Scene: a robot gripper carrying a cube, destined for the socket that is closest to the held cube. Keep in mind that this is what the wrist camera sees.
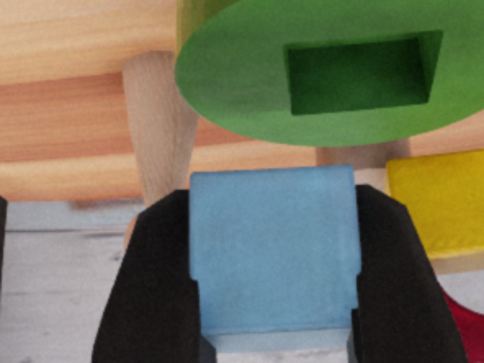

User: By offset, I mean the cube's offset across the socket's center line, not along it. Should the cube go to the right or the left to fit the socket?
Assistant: It should go to the right.
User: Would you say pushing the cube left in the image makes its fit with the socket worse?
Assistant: Yes
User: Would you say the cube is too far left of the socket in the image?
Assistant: Yes
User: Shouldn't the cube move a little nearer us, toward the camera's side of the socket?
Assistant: No
